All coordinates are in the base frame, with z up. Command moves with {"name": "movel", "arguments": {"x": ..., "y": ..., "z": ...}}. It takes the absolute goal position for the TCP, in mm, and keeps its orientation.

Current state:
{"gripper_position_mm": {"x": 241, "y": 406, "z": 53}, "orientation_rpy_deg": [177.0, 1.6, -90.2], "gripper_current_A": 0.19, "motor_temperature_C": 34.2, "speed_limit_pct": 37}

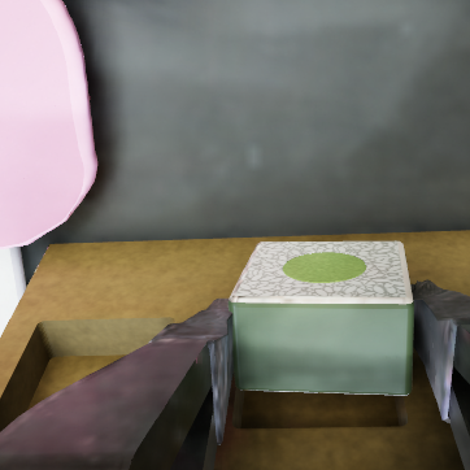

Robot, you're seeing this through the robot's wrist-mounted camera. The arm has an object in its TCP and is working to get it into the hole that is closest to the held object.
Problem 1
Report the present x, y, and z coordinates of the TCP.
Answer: {"x": 241, "y": 406, "z": 53}
